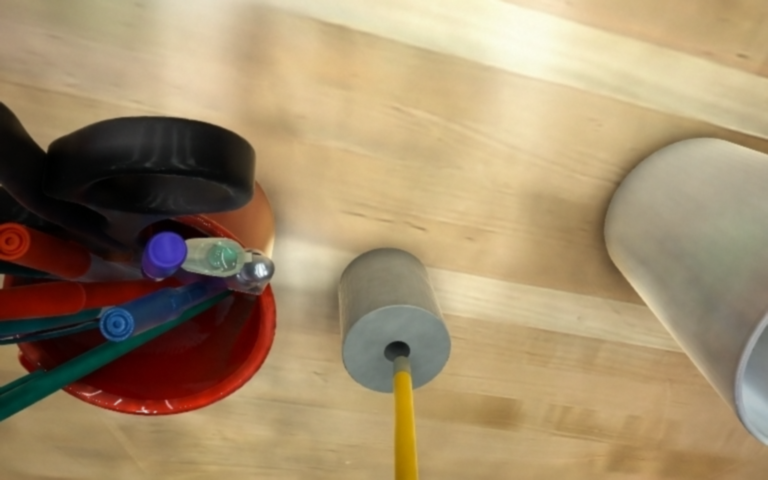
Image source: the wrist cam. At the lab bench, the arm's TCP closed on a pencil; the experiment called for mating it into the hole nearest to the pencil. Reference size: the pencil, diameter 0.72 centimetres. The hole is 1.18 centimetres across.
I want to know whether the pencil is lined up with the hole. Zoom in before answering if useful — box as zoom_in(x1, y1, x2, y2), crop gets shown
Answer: zoom_in(350, 300, 460, 410)
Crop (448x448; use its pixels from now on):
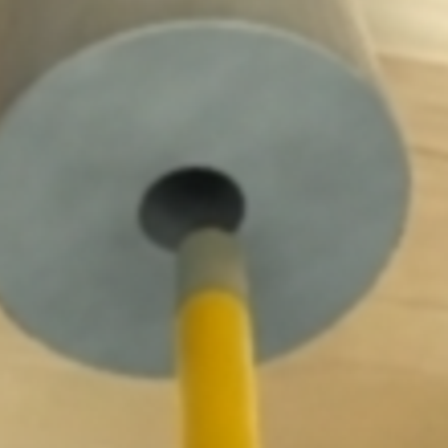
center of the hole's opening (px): [191, 210]
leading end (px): [210, 250]
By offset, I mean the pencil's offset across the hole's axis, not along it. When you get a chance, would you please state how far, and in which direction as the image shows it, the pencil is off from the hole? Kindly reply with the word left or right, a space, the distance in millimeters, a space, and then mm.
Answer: right 1.1 mm
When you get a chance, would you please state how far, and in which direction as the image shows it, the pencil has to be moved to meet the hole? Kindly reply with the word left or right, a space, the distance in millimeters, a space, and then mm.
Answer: left 1.1 mm
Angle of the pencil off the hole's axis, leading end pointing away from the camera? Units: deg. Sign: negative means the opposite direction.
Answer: 12
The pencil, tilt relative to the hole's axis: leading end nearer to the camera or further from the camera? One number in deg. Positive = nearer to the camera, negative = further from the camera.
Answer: -12
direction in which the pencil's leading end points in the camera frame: [0.01, -0.27, 0.96]
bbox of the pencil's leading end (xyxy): [180, 223, 239, 276]
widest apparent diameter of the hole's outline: 107 px
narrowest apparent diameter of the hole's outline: 85 px
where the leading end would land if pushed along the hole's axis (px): [196, 182]
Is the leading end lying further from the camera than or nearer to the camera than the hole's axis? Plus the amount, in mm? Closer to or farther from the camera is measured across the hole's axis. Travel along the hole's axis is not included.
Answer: nearer, 3.7 mm
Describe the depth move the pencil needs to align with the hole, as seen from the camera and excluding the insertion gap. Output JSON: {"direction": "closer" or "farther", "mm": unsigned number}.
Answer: {"direction": "farther", "mm": 3.7}
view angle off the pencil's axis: 28°
